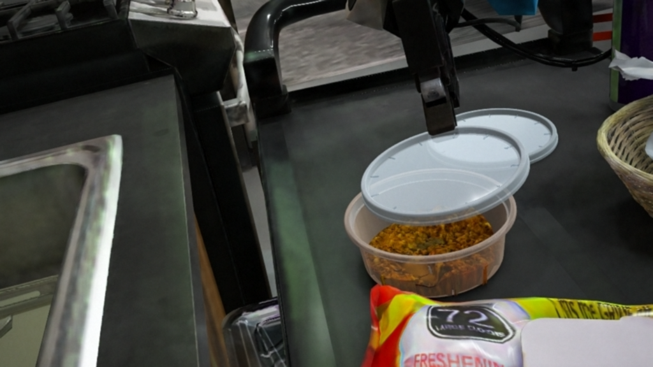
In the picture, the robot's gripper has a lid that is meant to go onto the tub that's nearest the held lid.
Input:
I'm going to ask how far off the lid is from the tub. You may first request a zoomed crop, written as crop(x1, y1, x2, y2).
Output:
crop(250, 10, 580, 340)
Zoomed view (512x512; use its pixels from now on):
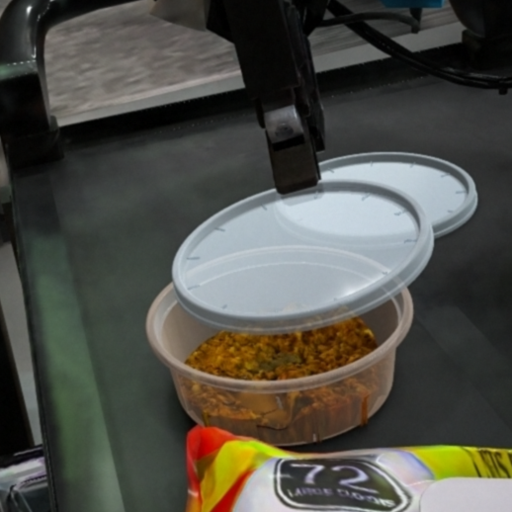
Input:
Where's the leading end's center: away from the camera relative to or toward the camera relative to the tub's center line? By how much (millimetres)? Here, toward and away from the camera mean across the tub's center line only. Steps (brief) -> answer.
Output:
Leading end at [298, 256], tub at [275, 306]
Gap along the axis ≈ 10.9 mm
Pushed straight on, it lands at [300, 277]
Its miss has a component of 26.7 px away from the camera
Scale that way ≈ 1.1 px/mm
Offset = 26.7 / 1.1 = 24.3 mm
Answer: Away, 24.3 mm
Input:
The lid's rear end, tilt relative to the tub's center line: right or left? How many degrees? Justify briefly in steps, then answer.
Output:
Leading end at [298, 256]
10 mm back along its center line: [294, 238]
If it were straight, that would be at [297, 237]
The difference has a component of 2.8 px left
At about 2.23 px/mm, that's 2.8 / 2.23 = 1.3 mm
Its rear end leans asin(1.3 / 10) = 7° that way, so its leading end points right
Answer: Left, 7°
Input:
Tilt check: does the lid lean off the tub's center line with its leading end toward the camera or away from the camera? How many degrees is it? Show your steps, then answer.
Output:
If it were straight, the lid would be seen about 62° from end-on
It's seen about 59° from end-on
Its rear end leans 62 - 59 = 3° toward the camera, so its leading end points away from the camera
Answer: Away, 3°
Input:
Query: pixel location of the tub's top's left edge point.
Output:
[145, 318]
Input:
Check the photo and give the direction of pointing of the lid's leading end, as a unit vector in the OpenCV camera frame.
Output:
[0.29, 0.83, 0.47]
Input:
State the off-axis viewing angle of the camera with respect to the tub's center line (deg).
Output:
59°
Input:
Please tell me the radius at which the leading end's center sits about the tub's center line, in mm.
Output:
27.4 mm
